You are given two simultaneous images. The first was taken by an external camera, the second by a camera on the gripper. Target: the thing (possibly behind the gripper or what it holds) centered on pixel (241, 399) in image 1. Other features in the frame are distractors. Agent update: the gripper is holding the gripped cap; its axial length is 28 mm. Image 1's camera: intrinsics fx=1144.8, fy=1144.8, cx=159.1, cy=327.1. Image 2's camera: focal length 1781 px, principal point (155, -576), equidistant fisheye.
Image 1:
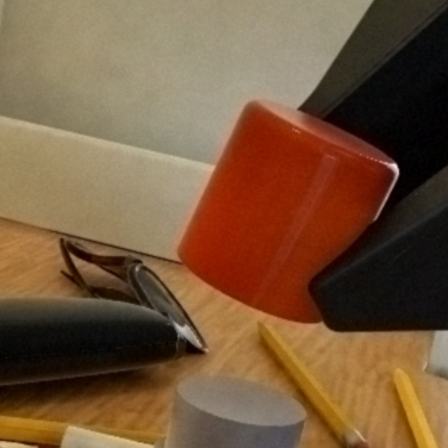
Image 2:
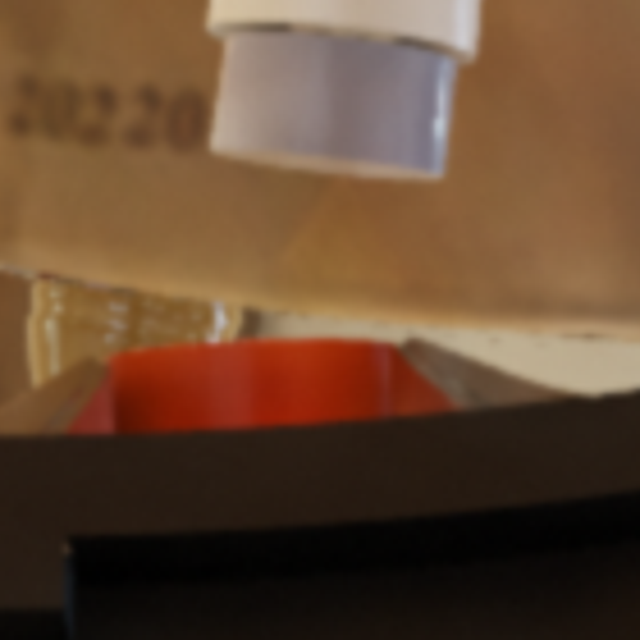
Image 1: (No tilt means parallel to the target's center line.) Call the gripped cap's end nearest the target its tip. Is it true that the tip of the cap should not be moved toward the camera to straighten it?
No

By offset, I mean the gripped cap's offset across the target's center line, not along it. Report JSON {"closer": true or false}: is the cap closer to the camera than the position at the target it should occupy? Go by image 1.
{"closer": false}

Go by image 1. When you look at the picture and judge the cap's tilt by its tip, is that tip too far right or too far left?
The tip is too far left.

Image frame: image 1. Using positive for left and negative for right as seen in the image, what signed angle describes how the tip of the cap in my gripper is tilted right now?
13°

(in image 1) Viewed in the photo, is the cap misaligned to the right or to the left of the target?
Left

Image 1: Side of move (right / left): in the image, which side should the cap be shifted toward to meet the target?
Right

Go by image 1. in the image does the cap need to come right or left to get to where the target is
right
